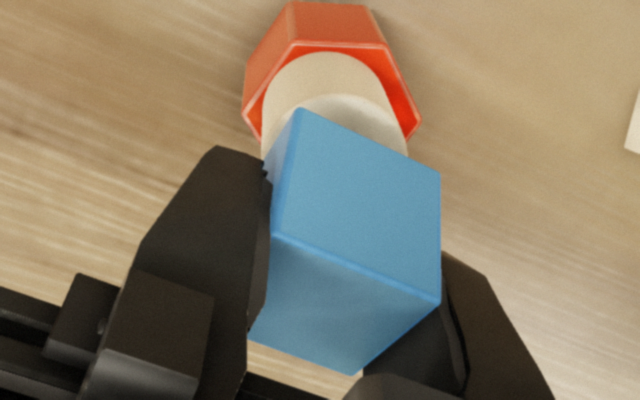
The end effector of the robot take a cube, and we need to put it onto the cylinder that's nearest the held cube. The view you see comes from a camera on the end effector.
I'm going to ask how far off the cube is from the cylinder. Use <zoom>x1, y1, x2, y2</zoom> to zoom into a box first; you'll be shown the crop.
<zoom>80, 20, 460, 400</zoom>
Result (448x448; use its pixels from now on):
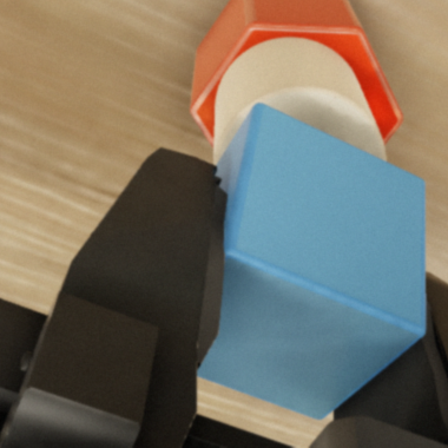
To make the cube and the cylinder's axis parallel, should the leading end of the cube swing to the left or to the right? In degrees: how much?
Left, 13 degrees
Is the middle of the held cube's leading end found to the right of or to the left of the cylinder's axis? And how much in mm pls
Left, 1 mm
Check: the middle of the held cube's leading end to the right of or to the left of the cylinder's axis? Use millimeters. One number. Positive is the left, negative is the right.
1
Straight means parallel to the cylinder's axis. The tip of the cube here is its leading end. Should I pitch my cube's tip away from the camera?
Yes.
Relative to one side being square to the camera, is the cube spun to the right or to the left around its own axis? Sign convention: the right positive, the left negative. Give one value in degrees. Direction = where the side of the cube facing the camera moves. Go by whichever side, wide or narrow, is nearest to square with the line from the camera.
23
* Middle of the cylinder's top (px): (300, 170)
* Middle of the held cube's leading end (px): (300, 196)
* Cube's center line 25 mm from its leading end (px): (283, 326)
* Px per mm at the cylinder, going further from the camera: 5.4
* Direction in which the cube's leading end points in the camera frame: [0.11, -0.72, 0.69]
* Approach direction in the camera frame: [-0.07, -0.47, 0.88]
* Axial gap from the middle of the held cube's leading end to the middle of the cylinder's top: 10 mm
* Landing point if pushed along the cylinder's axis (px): (295, 170)
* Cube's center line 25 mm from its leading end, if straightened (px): (317, 282)
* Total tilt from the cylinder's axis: 21 degrees
